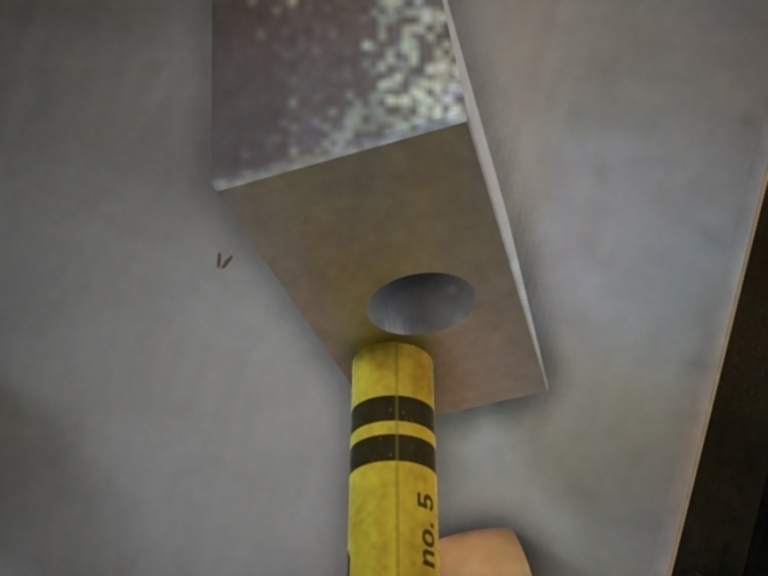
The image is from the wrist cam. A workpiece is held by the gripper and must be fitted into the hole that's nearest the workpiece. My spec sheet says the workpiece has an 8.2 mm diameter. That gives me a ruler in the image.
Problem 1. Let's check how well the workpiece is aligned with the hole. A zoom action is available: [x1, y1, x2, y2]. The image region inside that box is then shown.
[190, 136, 630, 576]
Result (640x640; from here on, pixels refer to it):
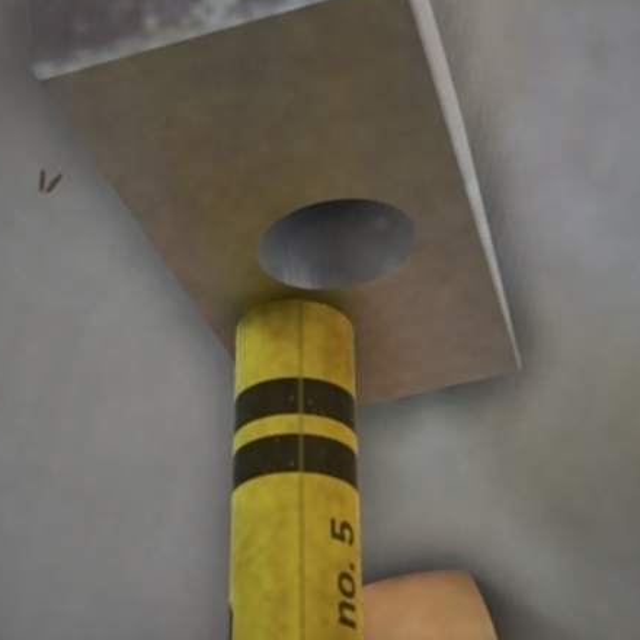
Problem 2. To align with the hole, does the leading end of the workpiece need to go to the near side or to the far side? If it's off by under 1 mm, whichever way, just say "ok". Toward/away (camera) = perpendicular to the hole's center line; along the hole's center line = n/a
near side
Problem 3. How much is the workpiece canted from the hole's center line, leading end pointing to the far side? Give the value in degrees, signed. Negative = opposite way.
1
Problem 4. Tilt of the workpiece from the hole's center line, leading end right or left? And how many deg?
6° right
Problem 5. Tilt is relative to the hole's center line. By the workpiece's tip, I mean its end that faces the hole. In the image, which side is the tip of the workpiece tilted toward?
Right
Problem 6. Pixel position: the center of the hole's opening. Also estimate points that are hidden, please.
(337, 246)
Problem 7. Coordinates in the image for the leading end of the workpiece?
(294, 327)
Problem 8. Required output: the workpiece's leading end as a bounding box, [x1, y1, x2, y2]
[236, 296, 352, 355]
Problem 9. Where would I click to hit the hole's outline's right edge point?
(417, 235)
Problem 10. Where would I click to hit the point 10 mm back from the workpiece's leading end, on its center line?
(295, 458)
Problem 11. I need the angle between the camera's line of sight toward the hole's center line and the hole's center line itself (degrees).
57
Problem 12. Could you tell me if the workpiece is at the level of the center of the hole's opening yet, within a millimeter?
yes
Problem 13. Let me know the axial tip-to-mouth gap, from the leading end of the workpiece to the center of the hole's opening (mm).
0.5
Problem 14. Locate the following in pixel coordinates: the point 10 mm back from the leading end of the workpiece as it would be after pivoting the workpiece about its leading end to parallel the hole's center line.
(311, 458)
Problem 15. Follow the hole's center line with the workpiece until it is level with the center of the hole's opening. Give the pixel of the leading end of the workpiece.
(294, 321)
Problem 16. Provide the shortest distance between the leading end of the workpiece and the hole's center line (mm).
9.5
